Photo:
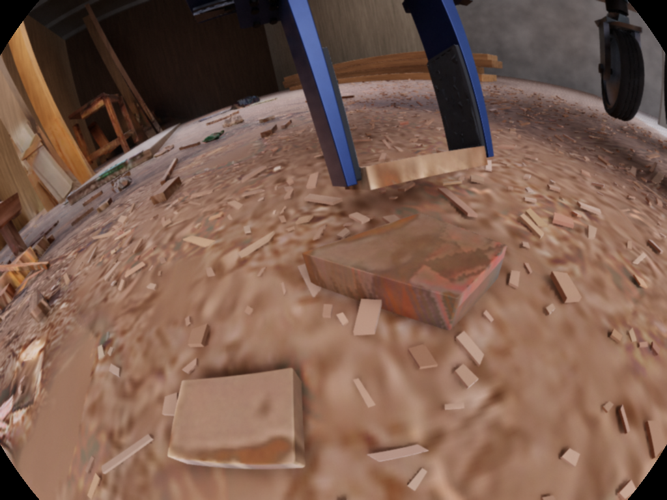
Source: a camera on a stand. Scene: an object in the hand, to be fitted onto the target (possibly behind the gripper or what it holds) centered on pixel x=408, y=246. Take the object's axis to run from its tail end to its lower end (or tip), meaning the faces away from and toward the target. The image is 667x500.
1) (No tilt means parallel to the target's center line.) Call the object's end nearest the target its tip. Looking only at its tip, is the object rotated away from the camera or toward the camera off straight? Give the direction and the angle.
Toward the camera, 19°
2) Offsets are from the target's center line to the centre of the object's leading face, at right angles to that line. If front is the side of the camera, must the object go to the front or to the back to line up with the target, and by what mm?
To the front, 41 mm.
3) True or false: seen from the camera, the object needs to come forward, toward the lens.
True
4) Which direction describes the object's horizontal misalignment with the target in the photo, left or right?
Right
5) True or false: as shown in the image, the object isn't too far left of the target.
True
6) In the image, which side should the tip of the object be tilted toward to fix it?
Left
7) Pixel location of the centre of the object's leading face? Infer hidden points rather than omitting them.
(416, 175)
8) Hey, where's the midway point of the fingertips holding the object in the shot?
(415, 166)
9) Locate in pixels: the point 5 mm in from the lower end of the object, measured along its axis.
(413, 164)
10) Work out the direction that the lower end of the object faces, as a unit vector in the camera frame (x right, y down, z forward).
[0.24, 0.93, 0.27]
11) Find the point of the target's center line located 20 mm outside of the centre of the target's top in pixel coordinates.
(407, 186)
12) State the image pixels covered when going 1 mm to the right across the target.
3.3
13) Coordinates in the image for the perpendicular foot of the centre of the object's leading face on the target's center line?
(408, 230)
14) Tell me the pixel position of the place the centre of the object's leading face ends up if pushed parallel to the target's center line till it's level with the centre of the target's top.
(416, 188)
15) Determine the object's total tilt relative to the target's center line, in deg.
21
